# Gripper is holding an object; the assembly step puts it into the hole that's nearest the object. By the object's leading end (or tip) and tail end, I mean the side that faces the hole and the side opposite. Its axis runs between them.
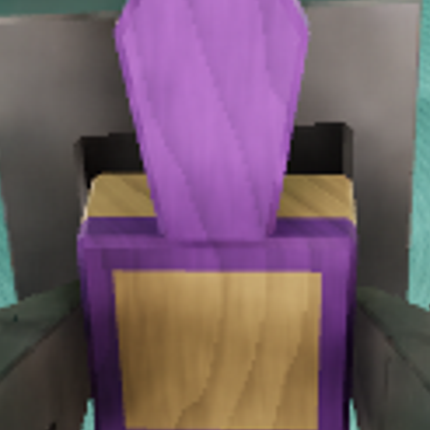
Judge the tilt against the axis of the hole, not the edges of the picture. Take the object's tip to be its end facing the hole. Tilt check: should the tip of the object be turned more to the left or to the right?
left
